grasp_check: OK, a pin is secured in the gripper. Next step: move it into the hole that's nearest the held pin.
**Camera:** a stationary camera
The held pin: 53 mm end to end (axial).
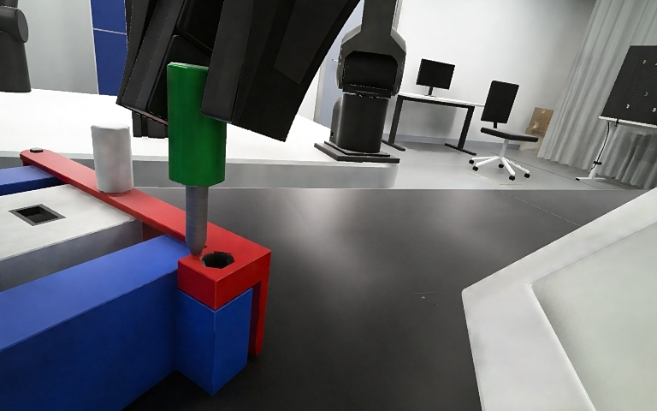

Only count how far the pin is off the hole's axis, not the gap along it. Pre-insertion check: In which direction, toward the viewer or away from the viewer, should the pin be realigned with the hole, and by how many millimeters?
Toward the viewer, 2.6 mm
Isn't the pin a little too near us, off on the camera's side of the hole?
No
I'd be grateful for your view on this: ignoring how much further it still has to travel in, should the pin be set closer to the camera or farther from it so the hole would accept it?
closer
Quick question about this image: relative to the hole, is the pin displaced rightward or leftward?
It's displaced leftward.
